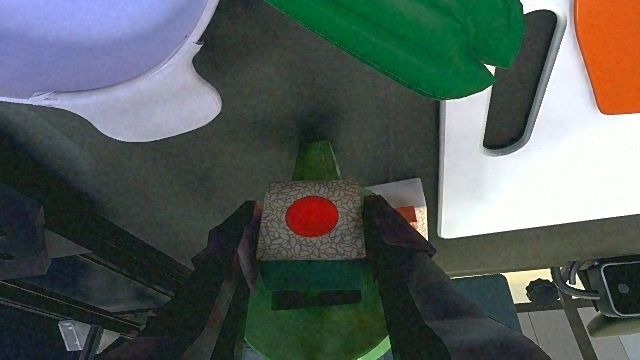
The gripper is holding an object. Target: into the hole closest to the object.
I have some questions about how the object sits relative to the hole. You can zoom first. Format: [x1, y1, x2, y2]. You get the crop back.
[230, 180, 410, 360]
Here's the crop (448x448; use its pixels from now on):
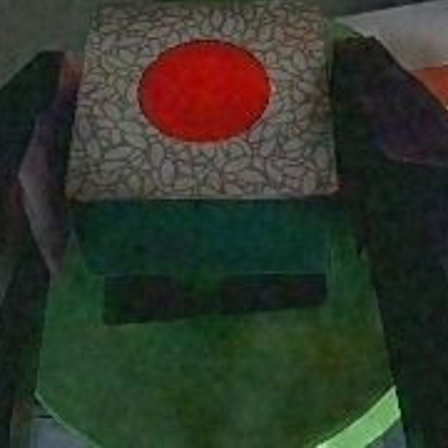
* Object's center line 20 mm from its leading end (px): (204, 91)
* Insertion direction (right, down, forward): [0.28, 0.55, 0.79]
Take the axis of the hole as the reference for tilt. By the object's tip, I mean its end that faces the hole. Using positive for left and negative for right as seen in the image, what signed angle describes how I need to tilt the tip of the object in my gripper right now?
-14°
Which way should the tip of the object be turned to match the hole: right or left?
Right
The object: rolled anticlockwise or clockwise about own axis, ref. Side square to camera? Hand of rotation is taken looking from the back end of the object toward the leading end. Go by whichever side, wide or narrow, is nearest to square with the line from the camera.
Clockwise
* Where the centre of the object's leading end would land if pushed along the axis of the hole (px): (229, 197)
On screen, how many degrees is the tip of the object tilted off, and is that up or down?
10°, down
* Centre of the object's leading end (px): (209, 170)
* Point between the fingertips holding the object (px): (204, 71)
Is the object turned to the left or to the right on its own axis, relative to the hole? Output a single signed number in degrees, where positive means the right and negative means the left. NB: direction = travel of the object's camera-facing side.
0
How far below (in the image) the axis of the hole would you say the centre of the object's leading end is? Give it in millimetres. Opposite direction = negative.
-1
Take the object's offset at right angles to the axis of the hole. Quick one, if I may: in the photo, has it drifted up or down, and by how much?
Up, 1 mm
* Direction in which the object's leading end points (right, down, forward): [0.03, 0.71, 0.71]
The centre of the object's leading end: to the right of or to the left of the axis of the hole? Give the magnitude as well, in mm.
Right, 3 mm
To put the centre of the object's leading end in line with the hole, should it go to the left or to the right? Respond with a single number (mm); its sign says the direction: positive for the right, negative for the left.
-3
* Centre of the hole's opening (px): (210, 204)
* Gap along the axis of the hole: 12 mm
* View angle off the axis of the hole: 27 degrees
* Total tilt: 18 degrees
